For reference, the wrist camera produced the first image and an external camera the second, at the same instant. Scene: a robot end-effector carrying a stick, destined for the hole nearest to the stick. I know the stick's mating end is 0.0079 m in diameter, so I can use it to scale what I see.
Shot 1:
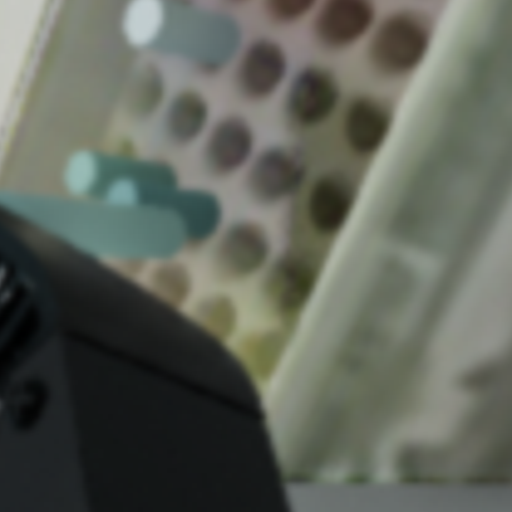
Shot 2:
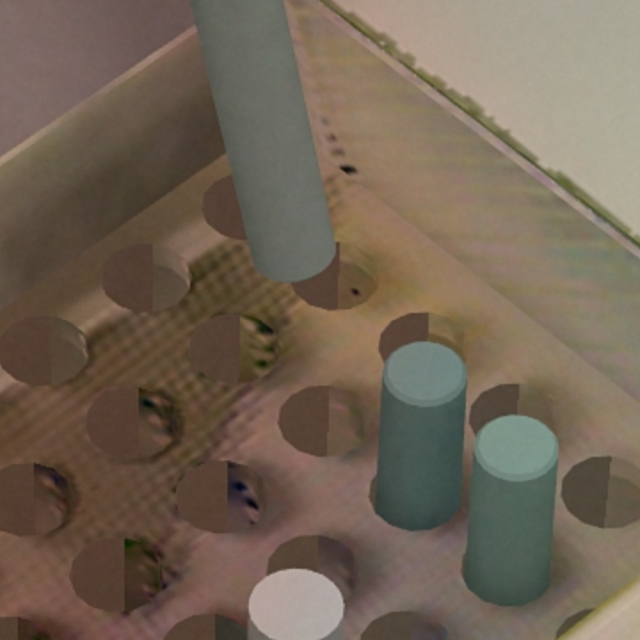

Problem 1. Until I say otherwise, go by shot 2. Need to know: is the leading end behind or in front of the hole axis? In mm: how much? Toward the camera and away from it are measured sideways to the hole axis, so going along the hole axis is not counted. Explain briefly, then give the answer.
Shot 2: leading end at [295, 257], hole at [324, 421]
Shot 1: leading end at [165, 234], hole at [248, 246]
Let g be the gap along the axis, d the offset away from shot 2's camera, and s the offset to the right in shot 2
s ≈ -3.2 mm
In shot 2 it looks 15.2 mm out along the axis: 0.63 g + 0.78 d = 15.2
In shot 1 it looks 12.6 mm out along the axis: 0.69 g - 0.31 d + 0.66 s = 12.6
Solving: g = 22.1 mm, d = 1.7 mm
Answer: Behind, 1.7 mm

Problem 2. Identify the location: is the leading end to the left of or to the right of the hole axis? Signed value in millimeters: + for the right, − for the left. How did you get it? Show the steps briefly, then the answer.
Leading end at [295, 257], hole at [324, 421]
Gap along the axis ≈ 22.1 mm
Pushed straight in, it lands at [290, 407]
Its miss has a component of 33.6 px to the left
Scale that way ≈ 10.41 px/mm
Offset = 33.6 / 10.41 = 3.2 mm
Answer: -3.2

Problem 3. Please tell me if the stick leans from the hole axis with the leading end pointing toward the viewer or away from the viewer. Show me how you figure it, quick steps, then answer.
If it were straight, the stick would be seen about 41° from end-on
It's seen about 50° from end-on
Its rear end leans 50 - 41 = 9° away from the viewer, so its leading end points toward the viewer
Answer: Toward
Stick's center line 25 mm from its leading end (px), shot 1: [67, 227]
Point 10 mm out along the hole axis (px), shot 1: [205, 239]
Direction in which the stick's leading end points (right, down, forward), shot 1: [0.65, 0.01, 0.76]
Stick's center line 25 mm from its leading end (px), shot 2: [248, 52]
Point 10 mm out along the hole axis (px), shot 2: [326, 354]
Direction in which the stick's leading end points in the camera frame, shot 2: [0.12, 0.73, 0.67]
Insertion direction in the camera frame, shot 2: [-0.08, 0.64, 0.77]
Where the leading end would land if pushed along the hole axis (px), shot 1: [264, 249]

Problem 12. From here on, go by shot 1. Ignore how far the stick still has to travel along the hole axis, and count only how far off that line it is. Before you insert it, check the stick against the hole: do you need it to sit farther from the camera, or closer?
Farther
